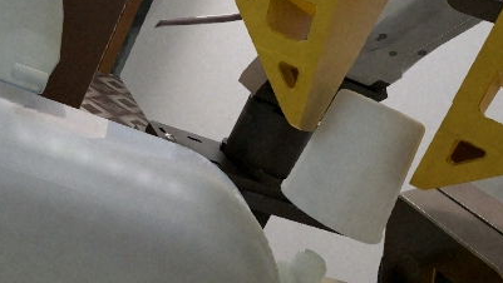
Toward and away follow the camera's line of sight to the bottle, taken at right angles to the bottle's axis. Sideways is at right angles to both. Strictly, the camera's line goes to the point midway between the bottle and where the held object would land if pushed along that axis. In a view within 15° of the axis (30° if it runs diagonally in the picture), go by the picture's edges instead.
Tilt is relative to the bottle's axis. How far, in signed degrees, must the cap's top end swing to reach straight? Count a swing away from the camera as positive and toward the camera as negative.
-3°

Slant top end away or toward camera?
toward

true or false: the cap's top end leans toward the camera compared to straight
false

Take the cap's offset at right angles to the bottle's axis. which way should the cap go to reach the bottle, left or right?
right

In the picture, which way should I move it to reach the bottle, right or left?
right

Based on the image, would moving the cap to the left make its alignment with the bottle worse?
Yes

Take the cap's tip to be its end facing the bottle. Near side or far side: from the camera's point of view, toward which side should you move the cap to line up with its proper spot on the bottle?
Near side

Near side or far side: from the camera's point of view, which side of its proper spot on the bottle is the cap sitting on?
Far side
